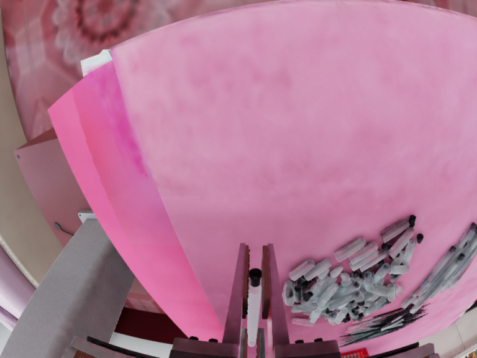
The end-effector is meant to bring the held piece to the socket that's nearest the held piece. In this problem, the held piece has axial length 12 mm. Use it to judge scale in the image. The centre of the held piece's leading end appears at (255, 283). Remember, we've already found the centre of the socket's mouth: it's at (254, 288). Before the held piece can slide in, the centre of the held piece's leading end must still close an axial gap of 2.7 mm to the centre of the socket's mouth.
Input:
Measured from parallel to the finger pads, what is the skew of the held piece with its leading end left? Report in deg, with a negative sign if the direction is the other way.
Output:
-1

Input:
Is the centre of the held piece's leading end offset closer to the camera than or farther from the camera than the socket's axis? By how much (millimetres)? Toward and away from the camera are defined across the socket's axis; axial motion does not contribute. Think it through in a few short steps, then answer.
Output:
Leading end at (255, 283), socket at (254, 288)
Gap along the axis ≈ 2.7 mm
Pushed straight in, it lands at (255, 285)
Its miss has a component of 2.9 px farther from the camera
Scale that way ≈ 1.15 px/mm
Offset = 2.9 / 1.15 = 2.5 mm
=> 2.5 mm farther

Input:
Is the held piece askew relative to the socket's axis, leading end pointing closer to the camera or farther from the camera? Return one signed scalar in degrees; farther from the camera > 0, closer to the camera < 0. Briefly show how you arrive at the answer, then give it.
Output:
Leading end at (255, 283)
10 mm back along its center line: (255, 273)
If it were straight, that would be at (255, 274)
The difference has a component of 0.7 px farther from the camera
At about 1.17 px/mm, that's 0.7 / 1.17 = 0.6 mm
Its tail end leans asin(0.6 / 10) = 3° that way, so its leading end points closer to the camera
=> -3
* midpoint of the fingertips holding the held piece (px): (256, 256)
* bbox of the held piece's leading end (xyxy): [250, 279, 260, 287]
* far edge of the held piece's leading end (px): (255, 279)
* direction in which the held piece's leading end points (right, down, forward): [0.03, 0.91, 0.42]
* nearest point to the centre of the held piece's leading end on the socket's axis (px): (254, 286)
